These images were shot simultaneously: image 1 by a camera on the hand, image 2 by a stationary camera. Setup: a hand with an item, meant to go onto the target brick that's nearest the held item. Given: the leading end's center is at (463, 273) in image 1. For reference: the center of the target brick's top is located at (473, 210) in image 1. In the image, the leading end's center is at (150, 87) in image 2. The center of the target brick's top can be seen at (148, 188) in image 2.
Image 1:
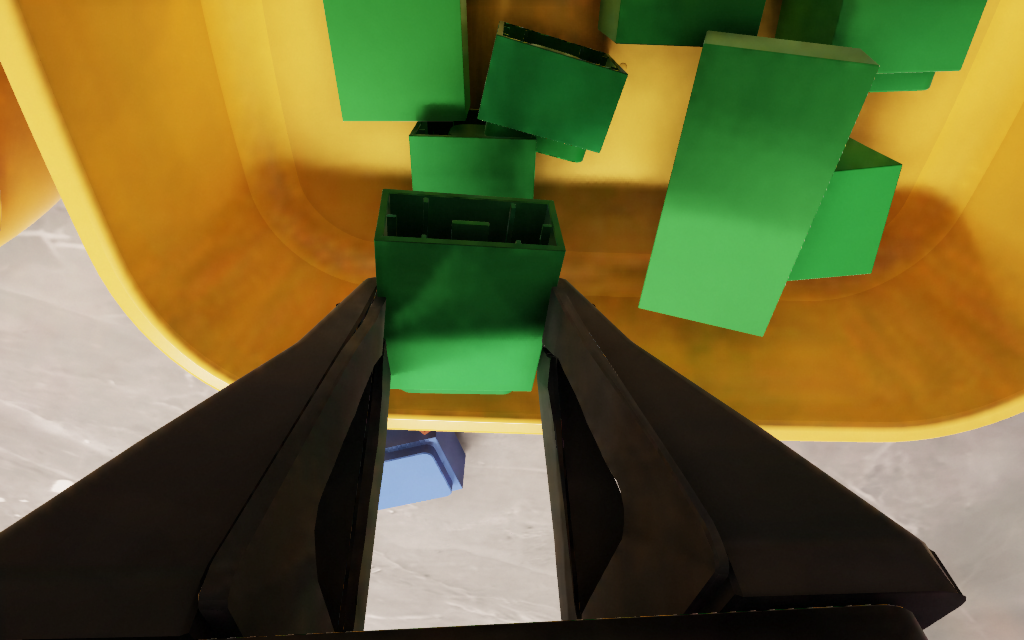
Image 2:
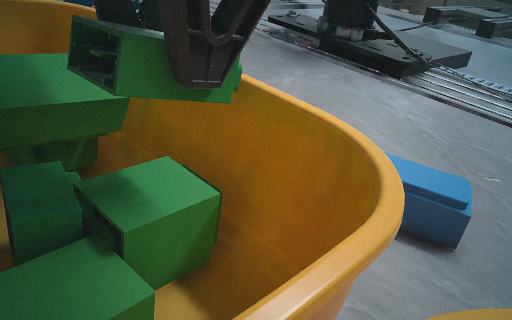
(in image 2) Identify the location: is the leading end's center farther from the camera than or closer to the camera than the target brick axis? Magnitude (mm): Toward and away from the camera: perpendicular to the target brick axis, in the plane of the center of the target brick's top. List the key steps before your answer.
Image 2: leading end at (150, 87), target brick at (148, 188)
Image 1: leading end at (463, 273), target brick at (473, 210)
Let g be the gap along the axis, d the offset away from image 2's camera, and s the offset to the right in image 2
s ≈ -0.6 mm
In image 2 it looks 30.7 mm out along the axis: 0.84 g + 0.55 d = 30.7
In image 1 it looks 0.0 mm across the axis (right is positive): 0.9 d - 0.43 s = 0.0
Solving: g = 36.7 mm, d = -0.3 mm
Answer: 0.3 mm closer

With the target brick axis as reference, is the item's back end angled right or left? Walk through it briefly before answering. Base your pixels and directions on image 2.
Leading end at (150, 87)
10 mm back along its center line: (155, 54)
If it were straight, that would be at (151, 55)
The difference has a component of 3.9 px right
At about 3.48 px/mm, that's 3.9 / 3.48 = 1.1 mm
Its back end leans asin(1.1 / 10) = 6° that way, so its leading end points left
Answer: right

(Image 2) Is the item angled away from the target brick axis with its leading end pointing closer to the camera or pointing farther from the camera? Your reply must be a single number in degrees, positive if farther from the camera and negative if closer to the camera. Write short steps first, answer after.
Leading end at (150, 87)
10 mm back along its center line: (155, 54)
If it were straight, that would be at (151, 55)
The difference has a component of 1.7 px farther from the camera
At about 0.95 px/mm, that's 1.7 / 0.95 = 1.8 mm
Its back end leans asin(1.8 / 10) = 10° that way, so its leading end points closer to the camera
Answer: -10

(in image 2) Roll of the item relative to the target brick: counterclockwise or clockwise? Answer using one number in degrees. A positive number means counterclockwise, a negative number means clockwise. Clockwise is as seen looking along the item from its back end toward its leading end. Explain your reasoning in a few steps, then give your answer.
Across its leading end, its midline runs from (88, 81) to (201, 91)
Matched to the target brick, that would run from (91, 83) to (197, 90)
So it's rolled about 5° clockwise
Answer: -5

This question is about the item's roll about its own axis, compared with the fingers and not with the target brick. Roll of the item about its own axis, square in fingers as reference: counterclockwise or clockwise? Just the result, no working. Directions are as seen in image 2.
clockwise
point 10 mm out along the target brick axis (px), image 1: (471, 225)
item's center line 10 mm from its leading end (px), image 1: (464, 306)
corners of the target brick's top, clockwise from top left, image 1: (407, 134), (537, 138), (530, 276), (417, 273)
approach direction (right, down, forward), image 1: [0.00, -0.55, 0.84]
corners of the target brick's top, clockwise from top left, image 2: (71, 183), (167, 155), (221, 193), (123, 233)
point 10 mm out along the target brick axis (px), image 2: (149, 163)
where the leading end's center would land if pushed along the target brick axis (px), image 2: (146, 188)
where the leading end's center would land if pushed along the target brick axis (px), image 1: (473, 208)

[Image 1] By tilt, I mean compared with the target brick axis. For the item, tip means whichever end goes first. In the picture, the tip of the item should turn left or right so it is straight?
right

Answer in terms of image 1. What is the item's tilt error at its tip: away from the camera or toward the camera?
The tip is off by 10° toward the camera.

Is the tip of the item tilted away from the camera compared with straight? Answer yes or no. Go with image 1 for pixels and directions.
no
